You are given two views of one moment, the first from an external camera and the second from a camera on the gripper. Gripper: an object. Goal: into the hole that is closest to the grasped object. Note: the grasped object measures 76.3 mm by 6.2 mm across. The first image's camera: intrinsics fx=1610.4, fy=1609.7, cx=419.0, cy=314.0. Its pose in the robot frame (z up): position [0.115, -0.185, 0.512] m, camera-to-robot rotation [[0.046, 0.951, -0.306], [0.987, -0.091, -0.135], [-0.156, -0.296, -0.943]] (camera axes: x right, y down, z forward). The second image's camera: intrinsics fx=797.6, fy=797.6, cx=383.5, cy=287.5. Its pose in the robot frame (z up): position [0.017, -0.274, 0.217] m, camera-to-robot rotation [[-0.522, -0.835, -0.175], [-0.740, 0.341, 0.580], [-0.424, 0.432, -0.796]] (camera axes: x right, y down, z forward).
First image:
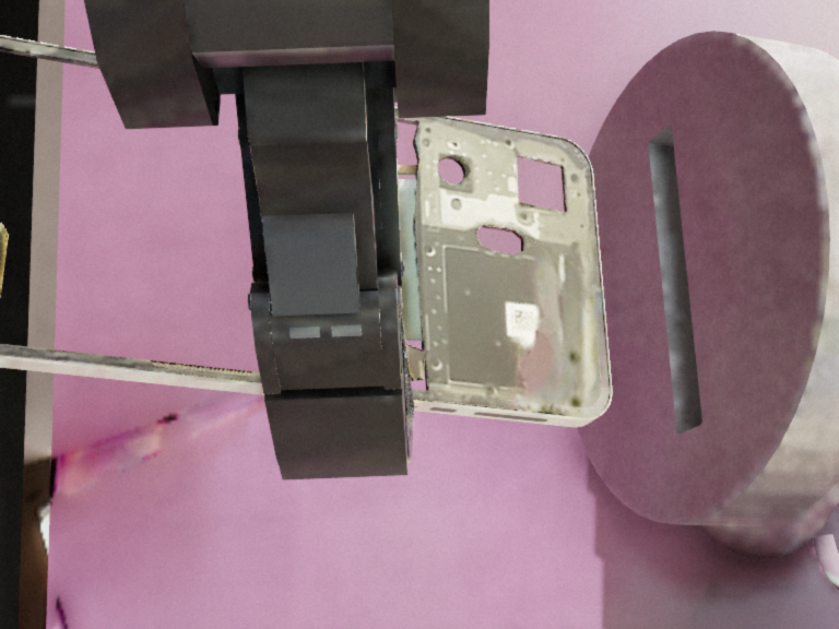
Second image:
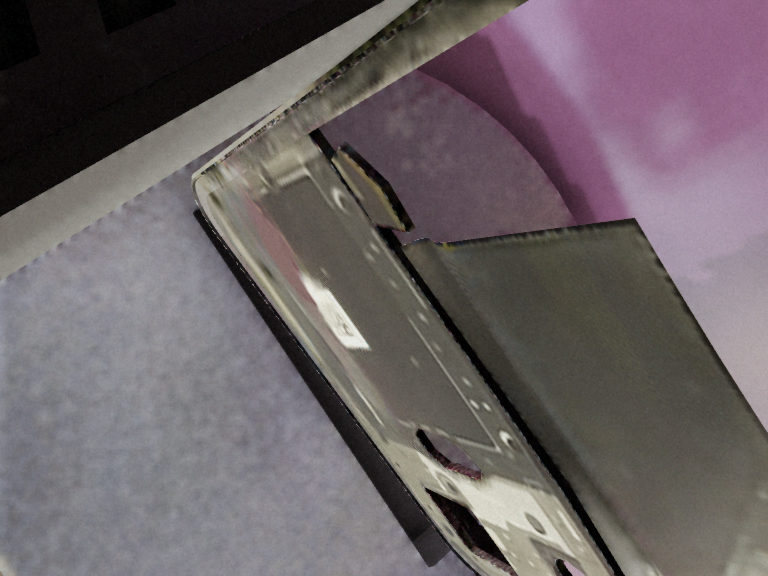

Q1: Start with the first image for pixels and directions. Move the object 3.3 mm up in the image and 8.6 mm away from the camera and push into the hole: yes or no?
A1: No. Tilt the object's back end 2° down in the image, pivoting on its leading end. Turn it 4° clockwise, as seen from its back end. Then make that move, and slide it straight in.
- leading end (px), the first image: (597, 282)
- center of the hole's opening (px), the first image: (674, 276)
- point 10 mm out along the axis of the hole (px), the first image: (641, 273)
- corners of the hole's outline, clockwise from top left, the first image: (648, 141), (671, 124), (702, 423), (677, 435)
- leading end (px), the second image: (348, 381)
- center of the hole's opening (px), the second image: (341, 379)
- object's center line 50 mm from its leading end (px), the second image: (544, 424)
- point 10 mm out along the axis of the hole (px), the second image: (361, 382)
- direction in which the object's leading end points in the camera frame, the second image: [-0.42, 0.02, 0.91]
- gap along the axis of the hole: 27.3 mm
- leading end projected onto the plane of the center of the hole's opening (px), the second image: (295, 373)
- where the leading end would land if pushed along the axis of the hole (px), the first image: (690, 291)
